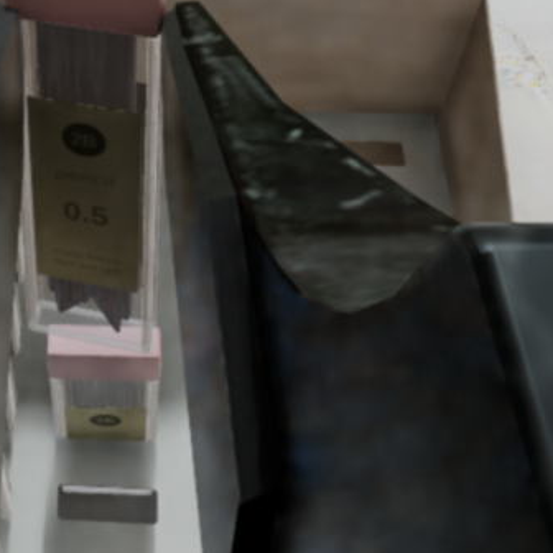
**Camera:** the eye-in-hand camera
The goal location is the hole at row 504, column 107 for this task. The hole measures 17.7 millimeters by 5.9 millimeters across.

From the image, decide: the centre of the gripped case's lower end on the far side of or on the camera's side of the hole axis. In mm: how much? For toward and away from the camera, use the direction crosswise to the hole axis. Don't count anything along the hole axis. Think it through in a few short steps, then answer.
Lower end at (91, 327), hole at (107, 504)
Gap along the axis ≈ 59.4 mm
Pushed straight in, it lands at (97, 457)
Its miss has a component of 46.5 px away from the camera
Scale that way ≈ 6.06 px/mm
Offset = 46.5 / 6.06 = 7.7 mm
So: Far side, 7.7 mm
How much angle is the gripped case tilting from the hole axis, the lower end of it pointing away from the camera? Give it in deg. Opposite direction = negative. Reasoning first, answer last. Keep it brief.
Lower end at (91, 327)
50 mm back along its center line: (87, 88)
If it were straight, that would be at (84, 159)
The difference has a component of 74.6 px away from the camera
At about 7.39 px/mm, that's 74.6 / 7.39 = 10.1 mm
Its back end leans asin(10.1 / 50) = 12° that way, so its lower end points towards the camera
So: -12
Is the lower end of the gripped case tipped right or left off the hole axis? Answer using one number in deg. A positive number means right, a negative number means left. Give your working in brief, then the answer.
Lower end at (91, 327)
50 mm back along its center line: (87, 88)
If it were straight, that would be at (84, 159)
The difference has a component of 4.7 px right
At about 8.34 px/mm, that's 4.7 / 8.34 = 0.6 mm
Its back end leans asin(0.6 / 50) = 1° that way, so its lower end points left
So: -1
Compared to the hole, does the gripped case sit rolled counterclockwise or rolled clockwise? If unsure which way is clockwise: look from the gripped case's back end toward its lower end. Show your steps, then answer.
Across its lower end, its midline runs from (31, 315) to (153, 340)
Matched to the hole, that would run from (30, 325) to (153, 330)
So it's rolled about 10° clockwise
So: Clockwise
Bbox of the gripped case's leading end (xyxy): [27, 300, 156, 356]
